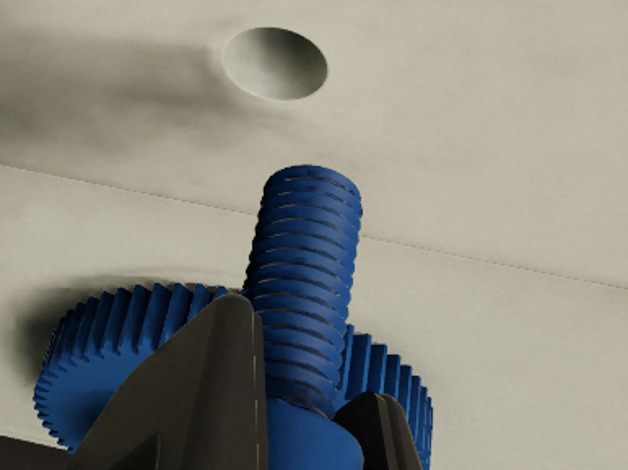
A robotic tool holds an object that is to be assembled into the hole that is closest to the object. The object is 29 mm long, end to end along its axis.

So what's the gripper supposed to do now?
Move the object 0.52 cm left and 0.26 cm towards the camera. Then slide it straight in.
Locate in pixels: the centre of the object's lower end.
(313, 195)
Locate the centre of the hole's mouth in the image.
(274, 66)
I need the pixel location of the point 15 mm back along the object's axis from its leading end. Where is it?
(284, 364)
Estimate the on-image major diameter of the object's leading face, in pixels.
101
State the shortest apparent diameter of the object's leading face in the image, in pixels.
57
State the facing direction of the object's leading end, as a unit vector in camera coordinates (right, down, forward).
[0.21, -0.76, 0.62]
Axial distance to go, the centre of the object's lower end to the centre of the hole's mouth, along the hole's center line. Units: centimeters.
1.08 cm
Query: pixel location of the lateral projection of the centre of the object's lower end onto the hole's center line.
(253, 163)
